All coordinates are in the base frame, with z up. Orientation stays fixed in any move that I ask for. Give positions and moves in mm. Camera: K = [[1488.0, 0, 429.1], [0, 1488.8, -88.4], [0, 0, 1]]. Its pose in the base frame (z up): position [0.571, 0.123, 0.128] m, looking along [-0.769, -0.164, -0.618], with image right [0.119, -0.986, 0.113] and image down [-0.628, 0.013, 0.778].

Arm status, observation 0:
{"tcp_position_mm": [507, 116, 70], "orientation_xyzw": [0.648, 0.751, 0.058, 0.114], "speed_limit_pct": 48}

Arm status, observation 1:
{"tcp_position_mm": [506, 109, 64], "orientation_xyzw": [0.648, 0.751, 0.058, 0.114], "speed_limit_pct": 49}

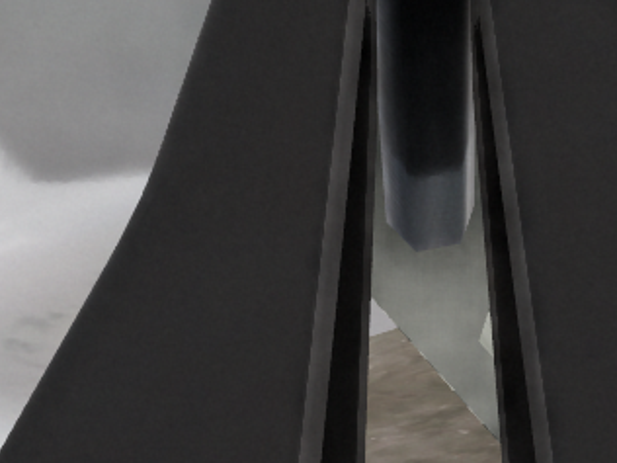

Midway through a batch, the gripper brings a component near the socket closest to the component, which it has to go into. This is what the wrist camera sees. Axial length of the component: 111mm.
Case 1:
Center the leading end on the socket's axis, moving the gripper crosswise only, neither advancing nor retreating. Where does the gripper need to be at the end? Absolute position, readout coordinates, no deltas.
[501, 101, 74]
